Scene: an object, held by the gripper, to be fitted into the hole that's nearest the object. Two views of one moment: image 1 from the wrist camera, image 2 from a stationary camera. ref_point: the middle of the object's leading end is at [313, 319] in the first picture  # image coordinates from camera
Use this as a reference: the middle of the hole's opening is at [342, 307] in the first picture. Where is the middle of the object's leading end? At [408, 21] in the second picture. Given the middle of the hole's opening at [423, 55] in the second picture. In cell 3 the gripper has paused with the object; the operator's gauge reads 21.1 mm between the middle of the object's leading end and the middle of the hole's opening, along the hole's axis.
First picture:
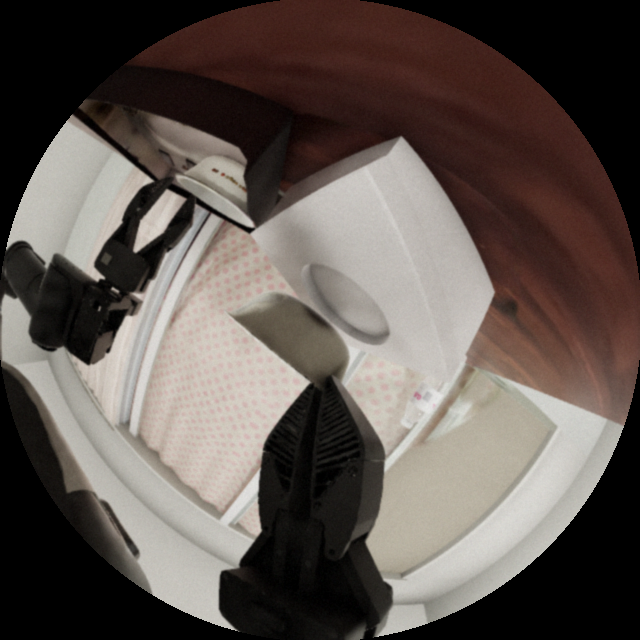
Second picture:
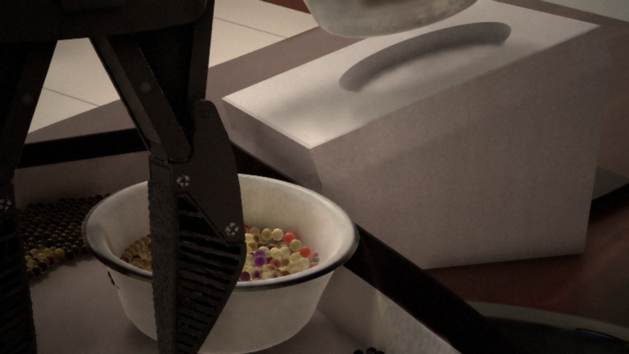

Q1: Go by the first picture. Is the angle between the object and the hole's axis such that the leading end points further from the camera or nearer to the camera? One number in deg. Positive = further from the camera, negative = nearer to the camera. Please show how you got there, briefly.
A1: If it were straight, the object would be seen about 74° from end-on
It's seen about 76° from end-on
Its rear end leans 76 - 74 = 2° further from the camera, so its leading end points nearer to the camera
=> -2

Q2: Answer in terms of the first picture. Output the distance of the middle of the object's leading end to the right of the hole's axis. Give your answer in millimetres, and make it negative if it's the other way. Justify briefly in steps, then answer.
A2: Leading end at [313, 319], hole at [342, 307]
Gap along the axis ≈ 21.1 mm
Pushed straight in, it lands at [330, 301]
Its miss has a component of 13.3 px to the left
Scale that way ≈ 1.25 px/mm
Offset = 13.3 / 1.25 = 10.6 mm
=> -10.6

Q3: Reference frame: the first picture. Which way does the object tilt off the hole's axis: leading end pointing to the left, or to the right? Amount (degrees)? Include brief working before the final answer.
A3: Leading end at [313, 319]
30 mm back along its center line: [289, 349]
If it were straight, that would be at [287, 347]
The difference has a component of 2.7 px to the right
At about 1.32 px/mm, that's 2.7 / 1.32 = 2.0 mm
Its rear end leans asin(2.0 / 30) = 4° that way, so its leading end points to the left
=> left, 4°

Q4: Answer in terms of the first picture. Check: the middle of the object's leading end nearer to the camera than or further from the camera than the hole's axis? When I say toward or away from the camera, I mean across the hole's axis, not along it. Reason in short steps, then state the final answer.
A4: The first picture: leading end at [313, 319], hole at [342, 307]
The second picture: leading end at [408, 21], hole at [423, 55]
Let g be the gap along the axis, d the offset away from the first picture's camera, and s the offset to the right in the first picture
s ≈ -10.6 mm
In the first picture it looks 21.9 mm out along the axis: 0.92 g + 0.39 d + 0.01 s = 21.9
In the second picture it looks -2.0 mm across the axis (right is positive): 0.76 d + 0.66 s = -2.0
Solving: g = 21.1 mm, d = 6.6 mm
=> further
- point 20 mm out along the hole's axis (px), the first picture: [326, 326]
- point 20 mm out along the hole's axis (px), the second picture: [411, 17]
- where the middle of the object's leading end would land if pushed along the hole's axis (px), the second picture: [421, 62]
